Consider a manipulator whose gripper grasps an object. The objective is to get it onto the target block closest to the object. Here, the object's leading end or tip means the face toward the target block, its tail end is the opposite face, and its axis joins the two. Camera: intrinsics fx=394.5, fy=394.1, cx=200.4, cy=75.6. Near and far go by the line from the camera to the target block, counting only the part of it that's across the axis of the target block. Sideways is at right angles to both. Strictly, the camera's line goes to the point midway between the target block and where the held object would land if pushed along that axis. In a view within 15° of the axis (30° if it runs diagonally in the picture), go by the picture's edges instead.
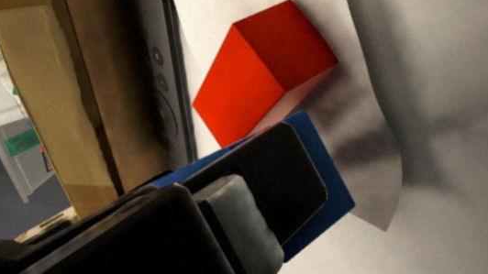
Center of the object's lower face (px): [266, 176]
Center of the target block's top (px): [228, 99]
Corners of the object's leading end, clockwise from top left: [204, 156], [306, 108], [358, 205], [236, 225]
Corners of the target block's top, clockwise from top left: [231, 21], [286, 93], [226, 158], [190, 104]
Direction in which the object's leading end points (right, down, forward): [0.77, -0.26, 0.58]
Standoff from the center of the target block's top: 7.5 mm
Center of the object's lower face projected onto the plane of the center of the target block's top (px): [282, 164]
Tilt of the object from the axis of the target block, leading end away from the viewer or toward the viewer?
Away
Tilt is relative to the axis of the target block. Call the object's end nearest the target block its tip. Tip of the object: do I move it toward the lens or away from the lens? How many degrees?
Toward the lens, 9.5°
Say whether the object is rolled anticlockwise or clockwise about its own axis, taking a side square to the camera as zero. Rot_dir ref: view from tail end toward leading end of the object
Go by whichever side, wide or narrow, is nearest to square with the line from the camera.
Clockwise
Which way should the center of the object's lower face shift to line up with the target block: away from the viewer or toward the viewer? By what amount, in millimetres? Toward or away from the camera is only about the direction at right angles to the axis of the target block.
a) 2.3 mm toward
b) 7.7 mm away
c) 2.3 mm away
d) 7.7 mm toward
b
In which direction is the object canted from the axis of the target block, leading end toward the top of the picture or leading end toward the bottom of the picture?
Down
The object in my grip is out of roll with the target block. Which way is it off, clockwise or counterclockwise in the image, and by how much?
Clockwise, by 11.0°.
